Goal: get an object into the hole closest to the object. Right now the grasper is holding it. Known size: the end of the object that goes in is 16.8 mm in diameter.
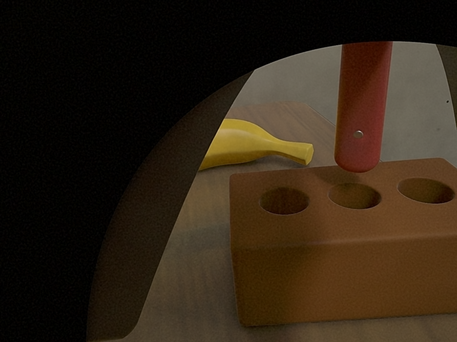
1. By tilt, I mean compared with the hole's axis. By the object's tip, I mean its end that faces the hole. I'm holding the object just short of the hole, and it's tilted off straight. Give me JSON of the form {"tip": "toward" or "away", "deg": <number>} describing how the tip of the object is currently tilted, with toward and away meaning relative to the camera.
{"tip": "away", "deg": 6}
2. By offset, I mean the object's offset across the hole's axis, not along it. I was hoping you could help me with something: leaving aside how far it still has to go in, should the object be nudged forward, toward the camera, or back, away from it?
forward
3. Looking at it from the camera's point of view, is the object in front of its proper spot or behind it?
behind
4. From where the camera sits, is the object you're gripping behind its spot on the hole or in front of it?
Behind
